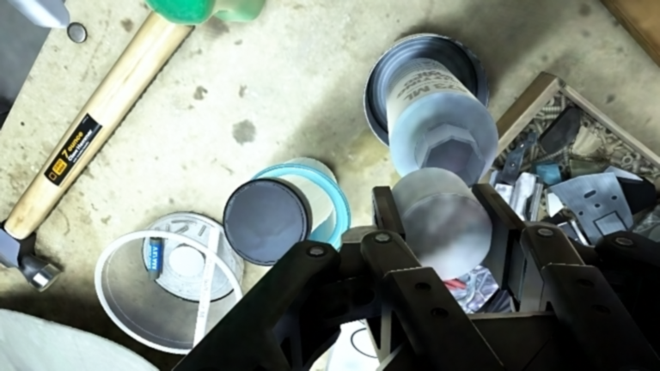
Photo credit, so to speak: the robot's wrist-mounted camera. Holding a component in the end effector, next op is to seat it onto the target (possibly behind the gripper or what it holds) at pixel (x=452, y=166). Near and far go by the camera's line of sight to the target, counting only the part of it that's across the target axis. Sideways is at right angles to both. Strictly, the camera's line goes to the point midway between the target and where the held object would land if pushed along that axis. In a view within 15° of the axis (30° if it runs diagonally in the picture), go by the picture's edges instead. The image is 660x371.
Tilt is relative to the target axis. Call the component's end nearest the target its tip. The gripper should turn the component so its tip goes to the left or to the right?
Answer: So the tip goes to the right.
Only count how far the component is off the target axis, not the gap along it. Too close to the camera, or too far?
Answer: Too far.
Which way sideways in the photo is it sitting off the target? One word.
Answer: left
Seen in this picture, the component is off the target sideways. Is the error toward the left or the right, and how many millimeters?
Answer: Toward the left, 14 mm
